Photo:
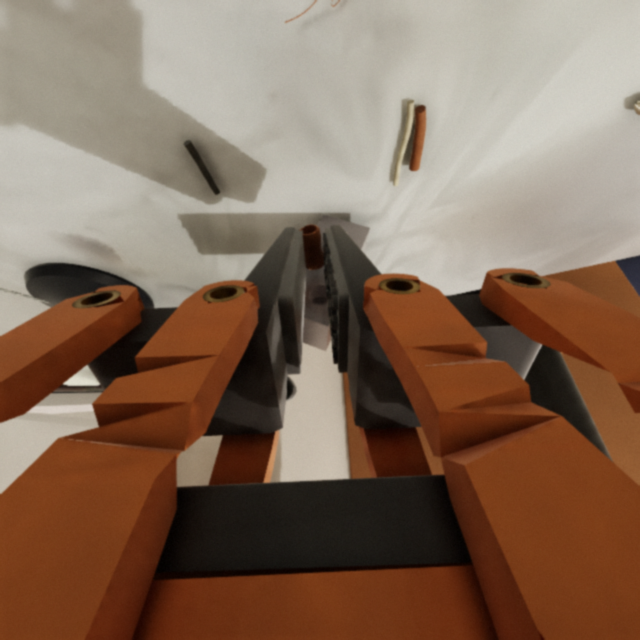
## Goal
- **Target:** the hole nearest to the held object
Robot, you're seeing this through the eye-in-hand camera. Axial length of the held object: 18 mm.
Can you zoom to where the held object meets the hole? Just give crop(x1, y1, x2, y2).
crop(240, 200, 370, 330)
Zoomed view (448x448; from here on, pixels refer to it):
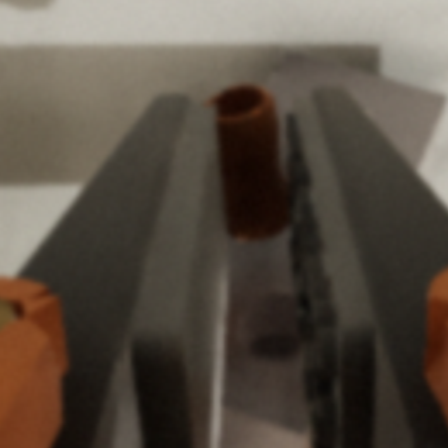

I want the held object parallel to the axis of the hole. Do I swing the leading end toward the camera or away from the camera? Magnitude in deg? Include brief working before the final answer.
Leading end at (261, 225)
10 mm back along its center line: (248, 158)
If it were straight, that would be at (261, 171)
The difference has a component of 14.8 px away from the camera
At about 6.53 px/mm, that's 14.8 / 6.53 = 2.3 mm
Its back end leans asin(2.3 / 10) = 13° that way, so its leading end points toward the camera
Answer: Away, 13°

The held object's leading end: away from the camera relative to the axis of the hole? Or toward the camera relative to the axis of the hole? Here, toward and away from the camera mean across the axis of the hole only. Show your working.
Leading end at (261, 225), hole at (277, 325)
Gap along the axis ≈ 9.6 mm
Pushed straight in, it lands at (261, 269)
Its miss has a component of 56.5 px away from the camera
Scale that way ≈ 6.21 px/mm
Offset = 56.5 / 6.21 = 9.1 mm
Answer: Away

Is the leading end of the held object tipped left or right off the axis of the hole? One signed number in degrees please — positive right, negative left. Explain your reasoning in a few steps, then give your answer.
Leading end at (261, 225)
10 mm back along its center line: (248, 158)
If it were straight, that would be at (261, 171)
The difference has a component of 12.5 px left
At about 8.46 px/mm, that's 12.5 / 8.46 = 1.5 mm
Its back end leans asin(1.5 / 10) = 9° that way, so its leading end points right
Answer: +9

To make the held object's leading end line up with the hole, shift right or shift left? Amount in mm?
Right, 2.2 mm

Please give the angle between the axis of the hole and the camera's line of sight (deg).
32°

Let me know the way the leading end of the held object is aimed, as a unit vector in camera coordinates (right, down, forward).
[0.14, 0.63, 0.76]
